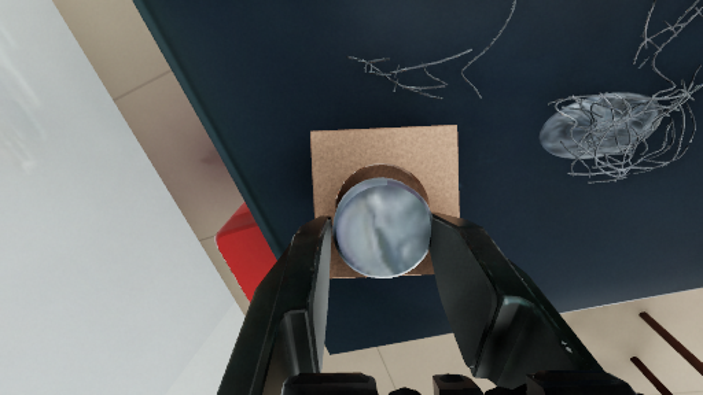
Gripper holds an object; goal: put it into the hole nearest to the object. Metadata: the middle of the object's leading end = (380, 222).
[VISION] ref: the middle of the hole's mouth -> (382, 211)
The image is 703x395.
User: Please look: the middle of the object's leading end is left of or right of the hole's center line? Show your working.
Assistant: Leading end at (380, 222), hole at (382, 211)
Gap along the axis ≈ 4.9 mm
Pushed straight in, it lands at (378, 220)
Its miss has a component of 3.2 px left
Scale that way ≈ 2.38 px/mm
Offset = 3.2 / 2.38 = 1.3 mm
Answer: left

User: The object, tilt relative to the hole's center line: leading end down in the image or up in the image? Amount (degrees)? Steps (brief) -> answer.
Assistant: Leading end at (380, 222)
10 mm back along its center line: (382, 229)
If it were straight, that would be at (382, 226)
The difference has a component of 3.2 px down in the image
At about 2.7 px/mm, that's 3.2 / 2.7 = 1.2 mm
Its back end leans asin(1.2 / 10) = 7° that way, so its leading end points up in the image
Answer: 7 deg up

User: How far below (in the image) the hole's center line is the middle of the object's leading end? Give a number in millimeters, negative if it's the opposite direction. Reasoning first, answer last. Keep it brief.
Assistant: Leading end at (380, 222), hole at (382, 211)
Gap along the axis ≈ 4.9 mm
Pushed straight in, it lands at (378, 220)
Its miss has a component of 9.6 px down in the image
Scale that way ≈ 2.36 px/mm
Offset = 9.6 / 2.36 = 4.1 mm
Answer: 4.1

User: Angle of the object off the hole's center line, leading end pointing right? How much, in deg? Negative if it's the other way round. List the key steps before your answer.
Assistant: Leading end at (380, 222)
10 mm back along its center line: (382, 229)
If it were straight, that would be at (382, 226)
The difference has a component of 0.1 px left
At about 2.72 px/mm, that's 0.1 / 2.72 = 0.0 mm
Its back end leans asin(0.0 / 10) = 0° that way
Answer: 0

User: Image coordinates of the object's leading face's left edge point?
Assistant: (334, 222)

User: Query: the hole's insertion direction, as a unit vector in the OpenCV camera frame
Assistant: [0.00, -0.05, 1.00]

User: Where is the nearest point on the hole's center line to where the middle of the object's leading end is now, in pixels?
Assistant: (383, 212)
